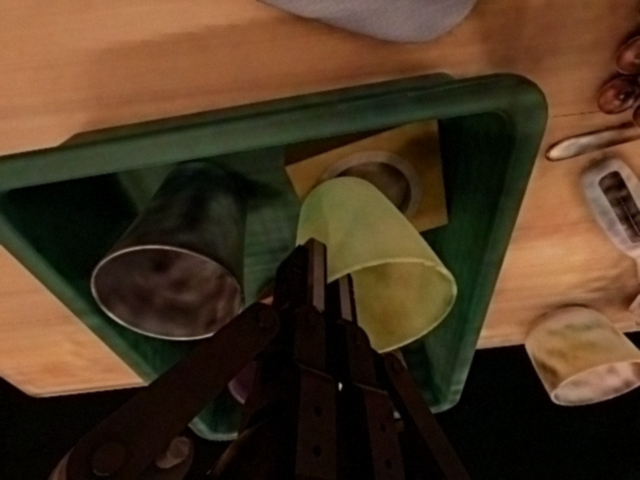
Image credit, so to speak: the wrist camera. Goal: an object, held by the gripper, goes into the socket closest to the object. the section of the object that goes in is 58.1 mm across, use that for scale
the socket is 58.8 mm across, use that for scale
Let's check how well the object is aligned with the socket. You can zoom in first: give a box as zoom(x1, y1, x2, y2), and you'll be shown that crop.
zoom(240, 90, 460, 310)
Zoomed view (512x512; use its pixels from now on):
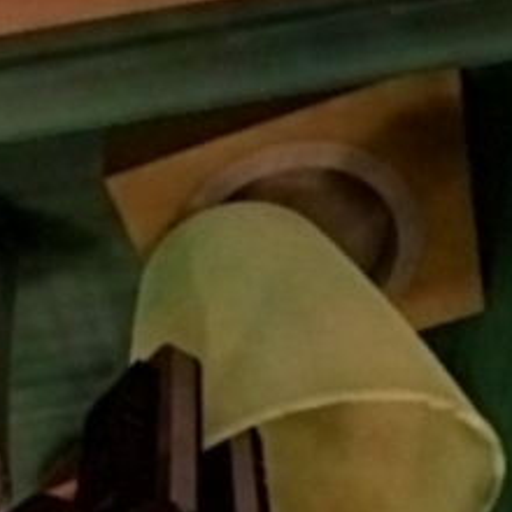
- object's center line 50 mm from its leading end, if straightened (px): [259, 403]
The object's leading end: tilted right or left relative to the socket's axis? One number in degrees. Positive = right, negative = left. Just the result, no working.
-4
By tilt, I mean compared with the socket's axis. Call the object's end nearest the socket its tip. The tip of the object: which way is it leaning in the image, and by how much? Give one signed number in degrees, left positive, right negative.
4°
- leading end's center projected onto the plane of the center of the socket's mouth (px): [232, 269]
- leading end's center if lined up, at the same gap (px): [298, 269]
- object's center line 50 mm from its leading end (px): [277, 410]
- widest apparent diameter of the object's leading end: 187 px
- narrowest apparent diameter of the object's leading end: 143 px
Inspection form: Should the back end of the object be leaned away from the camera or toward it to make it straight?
The back end should be leaned 5° toward the camera.
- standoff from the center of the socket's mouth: 5 mm
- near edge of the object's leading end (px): [212, 204]
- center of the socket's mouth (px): [295, 260]
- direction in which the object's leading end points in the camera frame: [-0.16, -0.68, 0.71]
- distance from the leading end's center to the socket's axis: 18 mm
